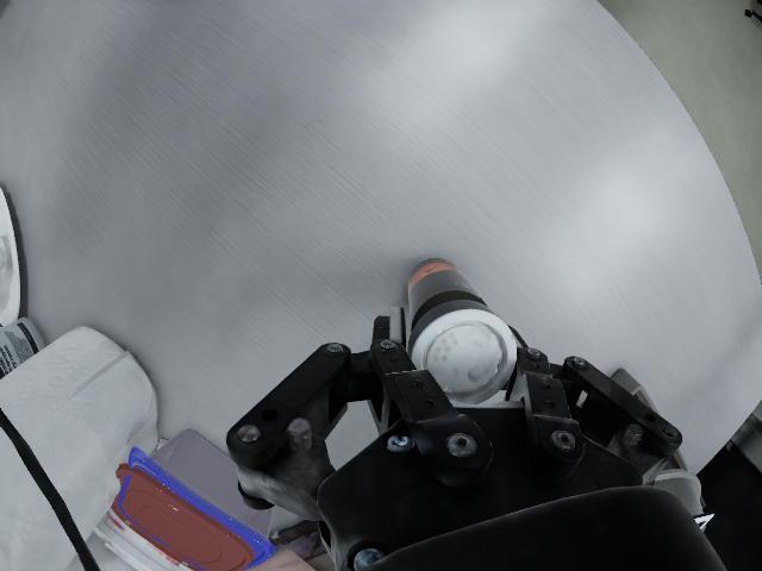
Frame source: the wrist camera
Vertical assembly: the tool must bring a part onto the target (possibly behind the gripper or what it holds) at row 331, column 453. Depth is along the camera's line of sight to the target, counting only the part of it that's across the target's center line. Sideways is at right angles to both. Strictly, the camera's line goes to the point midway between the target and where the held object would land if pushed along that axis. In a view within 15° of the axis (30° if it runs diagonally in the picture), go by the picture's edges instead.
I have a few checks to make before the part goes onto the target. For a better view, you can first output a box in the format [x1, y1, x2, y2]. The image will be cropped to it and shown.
[340, 210, 540, 410]
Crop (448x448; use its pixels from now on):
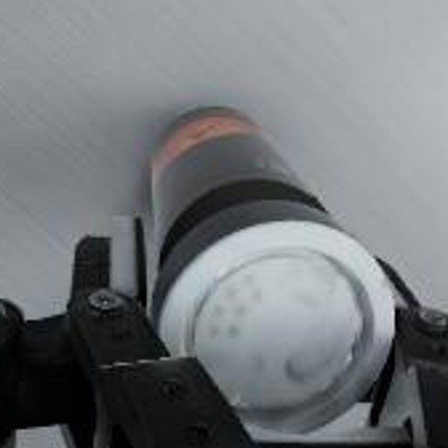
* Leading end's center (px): (263, 308)
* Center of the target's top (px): (252, 270)
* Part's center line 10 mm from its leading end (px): (275, 333)
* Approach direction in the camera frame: [0.06, -0.26, 0.96]
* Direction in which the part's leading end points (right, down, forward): [0.01, -0.24, 0.97]
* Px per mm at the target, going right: 4.7
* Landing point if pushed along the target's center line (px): (244, 252)

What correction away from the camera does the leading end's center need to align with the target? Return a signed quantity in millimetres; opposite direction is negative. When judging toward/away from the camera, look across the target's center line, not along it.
5

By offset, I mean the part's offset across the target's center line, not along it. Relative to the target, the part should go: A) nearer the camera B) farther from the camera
B

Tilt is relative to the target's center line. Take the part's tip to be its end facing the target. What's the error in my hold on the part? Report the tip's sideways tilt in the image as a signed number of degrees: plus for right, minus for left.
-3°

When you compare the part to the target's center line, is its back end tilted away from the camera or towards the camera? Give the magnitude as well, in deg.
0 degrees

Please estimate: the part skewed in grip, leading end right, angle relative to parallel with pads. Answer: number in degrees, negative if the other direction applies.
0
